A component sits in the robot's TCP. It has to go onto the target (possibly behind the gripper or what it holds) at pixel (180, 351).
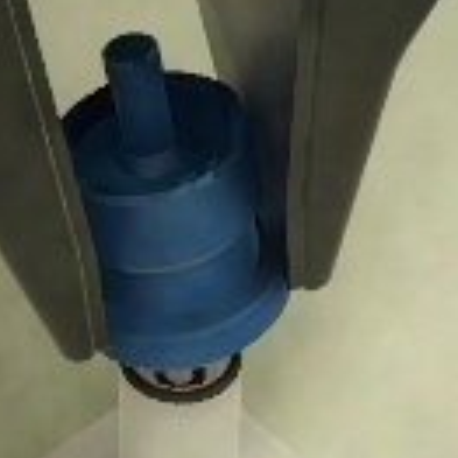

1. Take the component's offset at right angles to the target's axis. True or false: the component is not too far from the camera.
False
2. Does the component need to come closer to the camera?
Yes.
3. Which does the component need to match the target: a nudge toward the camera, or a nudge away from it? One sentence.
It needs a nudge toward the camera.
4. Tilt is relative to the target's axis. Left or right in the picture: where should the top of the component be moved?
Right
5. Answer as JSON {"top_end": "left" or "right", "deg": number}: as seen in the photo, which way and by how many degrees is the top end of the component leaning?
{"top_end": "left", "deg": 10}
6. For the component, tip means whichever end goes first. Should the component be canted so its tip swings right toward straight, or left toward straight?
Left
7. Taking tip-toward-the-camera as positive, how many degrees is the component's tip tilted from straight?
6 degrees
